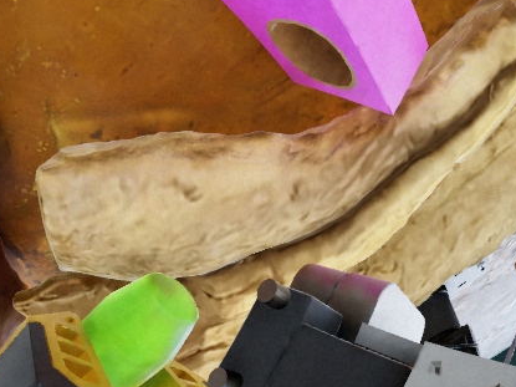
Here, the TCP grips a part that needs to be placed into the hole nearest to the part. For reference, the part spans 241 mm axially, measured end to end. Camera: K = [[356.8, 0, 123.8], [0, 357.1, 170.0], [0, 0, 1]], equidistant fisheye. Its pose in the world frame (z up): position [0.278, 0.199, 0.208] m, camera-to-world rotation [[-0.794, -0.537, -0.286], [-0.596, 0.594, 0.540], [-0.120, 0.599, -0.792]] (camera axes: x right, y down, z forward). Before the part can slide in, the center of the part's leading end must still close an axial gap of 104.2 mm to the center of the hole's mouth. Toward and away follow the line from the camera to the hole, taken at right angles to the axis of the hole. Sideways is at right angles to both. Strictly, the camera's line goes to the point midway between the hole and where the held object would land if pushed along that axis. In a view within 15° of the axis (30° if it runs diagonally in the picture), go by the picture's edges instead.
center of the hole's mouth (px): x=311, y=55
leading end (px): x=176, y=294
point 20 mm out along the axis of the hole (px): x=285, y=92
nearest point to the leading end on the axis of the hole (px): x=157, y=260
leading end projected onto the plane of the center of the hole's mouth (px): x=350, y=61
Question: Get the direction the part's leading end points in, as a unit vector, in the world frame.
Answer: [0.01, -0.96, -0.30]
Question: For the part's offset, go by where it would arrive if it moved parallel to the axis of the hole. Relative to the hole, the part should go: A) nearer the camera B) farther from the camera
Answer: B
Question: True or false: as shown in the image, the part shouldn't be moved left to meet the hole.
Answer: False
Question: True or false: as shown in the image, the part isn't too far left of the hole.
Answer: True
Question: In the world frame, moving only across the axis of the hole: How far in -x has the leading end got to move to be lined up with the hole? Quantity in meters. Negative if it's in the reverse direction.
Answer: -0.0025
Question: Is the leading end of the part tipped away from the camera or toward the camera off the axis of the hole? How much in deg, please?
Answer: 7 deg toward
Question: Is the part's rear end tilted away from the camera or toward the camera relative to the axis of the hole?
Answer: away
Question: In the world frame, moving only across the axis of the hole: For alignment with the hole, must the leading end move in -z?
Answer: yes
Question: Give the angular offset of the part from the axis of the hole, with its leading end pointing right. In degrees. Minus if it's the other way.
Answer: 4
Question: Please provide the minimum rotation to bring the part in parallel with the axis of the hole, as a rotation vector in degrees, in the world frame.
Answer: [8, 0, -1]
